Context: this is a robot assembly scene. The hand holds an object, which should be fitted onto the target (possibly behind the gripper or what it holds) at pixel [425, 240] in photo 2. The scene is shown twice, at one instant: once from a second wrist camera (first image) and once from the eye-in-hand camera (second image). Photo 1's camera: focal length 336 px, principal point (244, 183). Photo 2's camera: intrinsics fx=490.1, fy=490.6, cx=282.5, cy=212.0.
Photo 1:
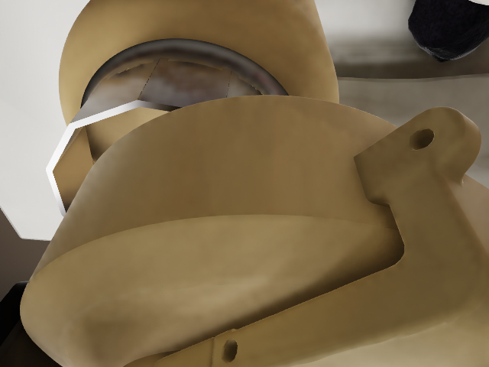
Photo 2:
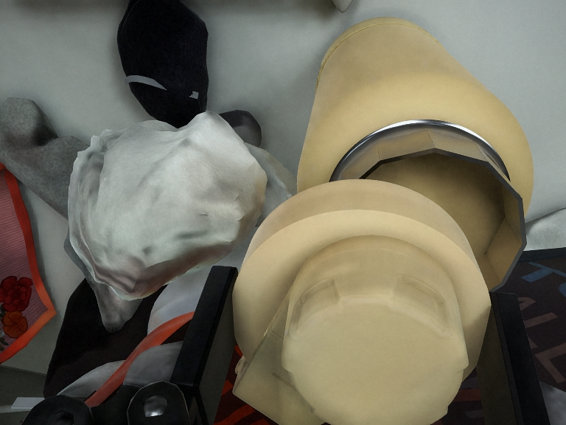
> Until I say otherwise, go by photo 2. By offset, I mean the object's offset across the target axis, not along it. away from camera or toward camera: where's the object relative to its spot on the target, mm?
away from camera, 2.0 mm
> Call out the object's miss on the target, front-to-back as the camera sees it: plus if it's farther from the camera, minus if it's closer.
+2.0 mm
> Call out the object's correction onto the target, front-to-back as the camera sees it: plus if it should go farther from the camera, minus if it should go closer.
-2.0 mm
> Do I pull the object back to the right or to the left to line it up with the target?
right
